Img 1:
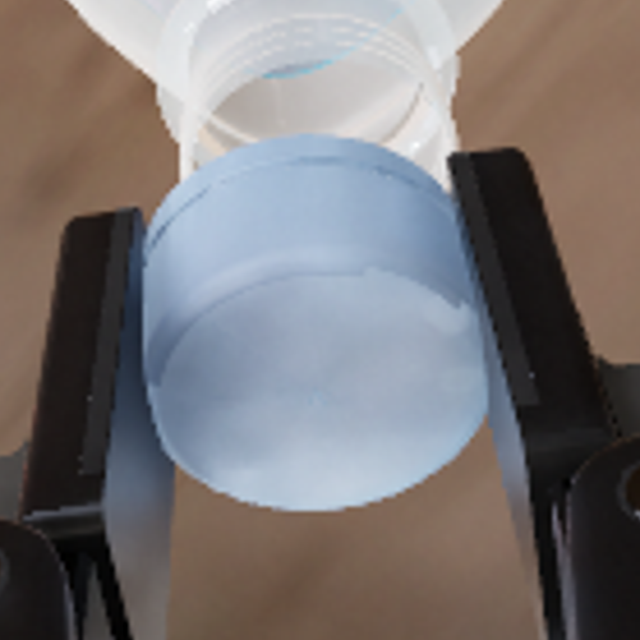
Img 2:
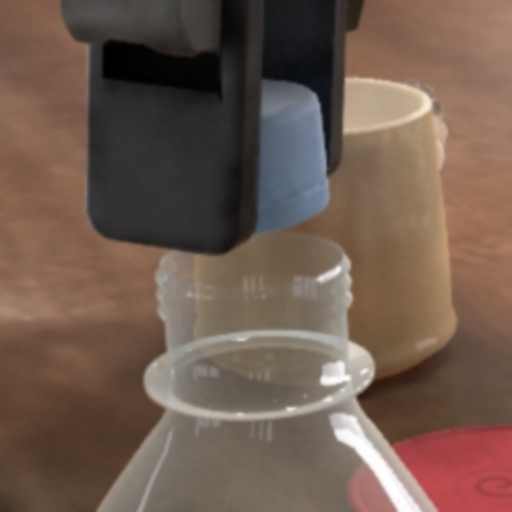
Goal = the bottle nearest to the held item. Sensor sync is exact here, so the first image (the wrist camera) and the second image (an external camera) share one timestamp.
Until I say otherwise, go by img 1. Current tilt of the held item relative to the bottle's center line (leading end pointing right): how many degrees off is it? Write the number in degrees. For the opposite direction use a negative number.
0.5

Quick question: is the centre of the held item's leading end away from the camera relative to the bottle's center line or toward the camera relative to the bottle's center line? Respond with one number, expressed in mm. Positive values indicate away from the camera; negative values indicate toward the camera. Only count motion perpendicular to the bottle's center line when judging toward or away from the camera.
6

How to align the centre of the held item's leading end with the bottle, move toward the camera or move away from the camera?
toward

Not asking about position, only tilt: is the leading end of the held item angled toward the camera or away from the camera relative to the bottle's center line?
toward

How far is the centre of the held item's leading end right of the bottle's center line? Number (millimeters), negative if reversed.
-3

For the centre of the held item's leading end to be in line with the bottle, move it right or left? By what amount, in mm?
right, 3 mm
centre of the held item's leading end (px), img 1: (304, 262)
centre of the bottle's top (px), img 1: (320, 167)
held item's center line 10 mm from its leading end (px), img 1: (313, 343)
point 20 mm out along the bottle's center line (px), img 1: (342, 316)
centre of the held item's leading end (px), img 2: (218, 211)
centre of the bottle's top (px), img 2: (252, 261)
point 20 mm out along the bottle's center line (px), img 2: (243, 120)
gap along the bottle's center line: 6 mm
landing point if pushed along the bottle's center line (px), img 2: (221, 252)
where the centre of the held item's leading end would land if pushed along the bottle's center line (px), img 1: (299, 220)

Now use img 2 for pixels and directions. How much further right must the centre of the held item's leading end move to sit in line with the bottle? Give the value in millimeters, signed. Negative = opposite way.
4

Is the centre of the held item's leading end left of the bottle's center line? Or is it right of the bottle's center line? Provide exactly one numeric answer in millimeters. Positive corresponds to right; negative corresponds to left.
-4

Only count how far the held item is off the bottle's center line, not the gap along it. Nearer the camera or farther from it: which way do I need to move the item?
Nearer the camera.

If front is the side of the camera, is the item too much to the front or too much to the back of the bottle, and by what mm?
Too much to the back, 5 mm.
